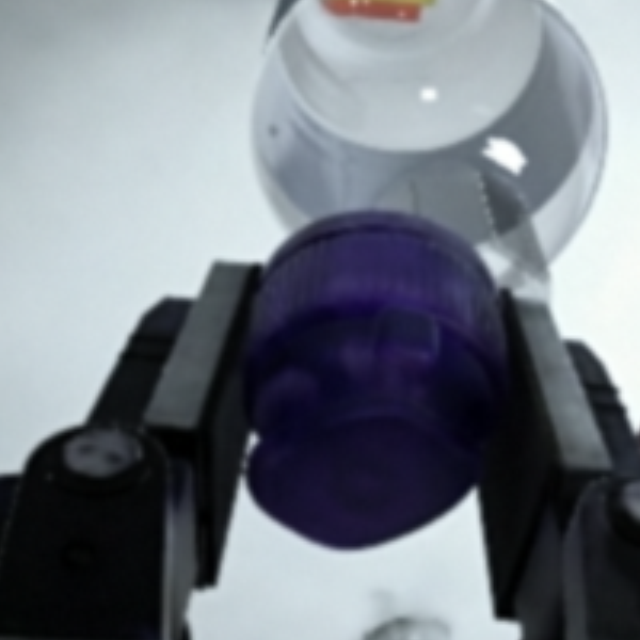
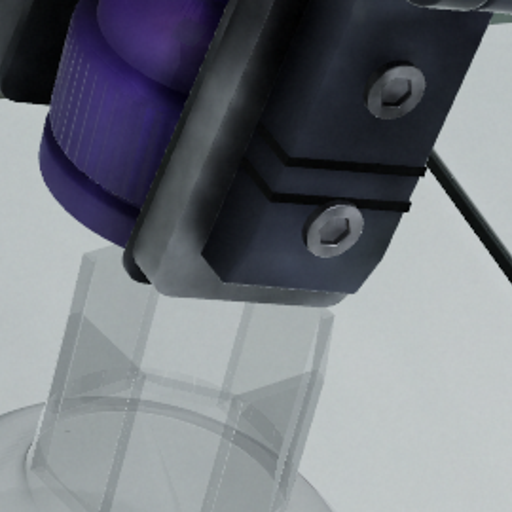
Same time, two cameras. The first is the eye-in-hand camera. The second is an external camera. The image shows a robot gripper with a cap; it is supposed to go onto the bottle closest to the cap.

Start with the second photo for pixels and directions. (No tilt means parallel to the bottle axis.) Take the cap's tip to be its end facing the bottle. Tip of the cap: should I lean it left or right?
Left.

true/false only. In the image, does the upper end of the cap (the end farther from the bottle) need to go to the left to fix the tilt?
false

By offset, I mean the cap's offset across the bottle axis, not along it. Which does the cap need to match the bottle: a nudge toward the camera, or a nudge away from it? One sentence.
It needs a nudge toward the camera.

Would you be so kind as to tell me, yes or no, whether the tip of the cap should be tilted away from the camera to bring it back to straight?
Yes

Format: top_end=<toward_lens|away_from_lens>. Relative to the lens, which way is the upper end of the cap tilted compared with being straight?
top_end=away_from_lens

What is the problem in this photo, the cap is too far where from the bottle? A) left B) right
A

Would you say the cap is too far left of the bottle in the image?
Yes
